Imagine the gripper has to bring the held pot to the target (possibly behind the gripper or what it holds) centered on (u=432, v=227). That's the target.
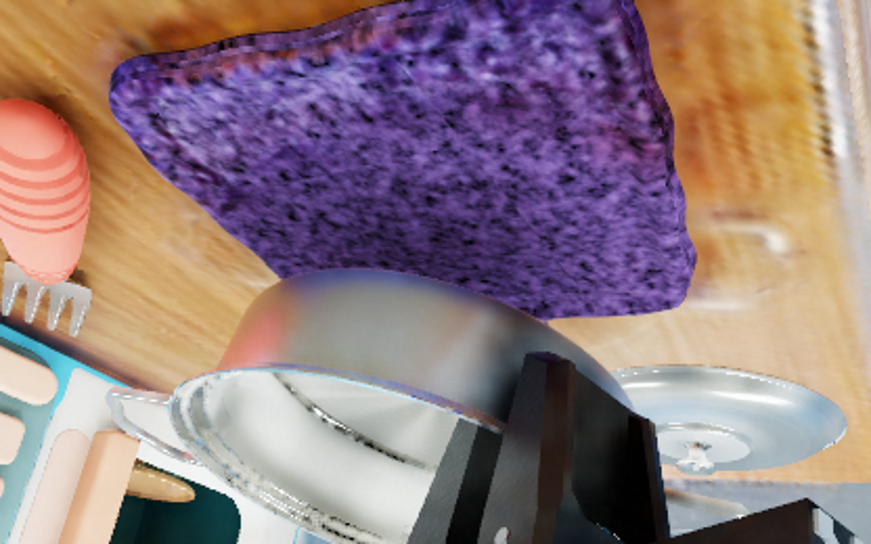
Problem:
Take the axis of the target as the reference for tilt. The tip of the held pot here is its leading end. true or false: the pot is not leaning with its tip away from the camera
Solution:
false
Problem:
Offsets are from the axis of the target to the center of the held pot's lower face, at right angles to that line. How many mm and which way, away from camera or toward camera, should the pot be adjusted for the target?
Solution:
9 mm toward the camera.
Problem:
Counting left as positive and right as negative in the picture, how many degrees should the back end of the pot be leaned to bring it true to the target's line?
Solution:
-8°
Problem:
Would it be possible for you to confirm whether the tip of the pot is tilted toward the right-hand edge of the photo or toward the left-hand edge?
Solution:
It is tilted toward the right-hand edge.
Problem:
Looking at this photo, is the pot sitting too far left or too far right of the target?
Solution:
It's sitting too far right.
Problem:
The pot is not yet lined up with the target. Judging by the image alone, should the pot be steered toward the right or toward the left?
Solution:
Toward the left
